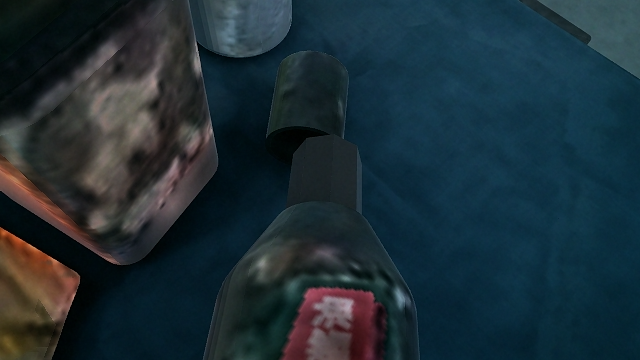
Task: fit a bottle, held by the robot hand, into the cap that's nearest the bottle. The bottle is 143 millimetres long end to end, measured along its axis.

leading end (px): (327, 159)
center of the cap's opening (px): (303, 148)
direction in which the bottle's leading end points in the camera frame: [0.07, -0.75, 0.66]
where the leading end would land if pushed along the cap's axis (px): (330, 134)
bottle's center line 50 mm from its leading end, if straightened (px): (311, 314)

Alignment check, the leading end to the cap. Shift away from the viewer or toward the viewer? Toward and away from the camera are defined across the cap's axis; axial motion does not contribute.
away

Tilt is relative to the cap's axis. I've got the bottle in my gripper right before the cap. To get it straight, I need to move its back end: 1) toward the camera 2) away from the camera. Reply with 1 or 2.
2

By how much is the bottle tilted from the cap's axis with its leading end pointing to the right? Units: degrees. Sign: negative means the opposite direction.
0

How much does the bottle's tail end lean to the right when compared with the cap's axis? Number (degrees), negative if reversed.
0
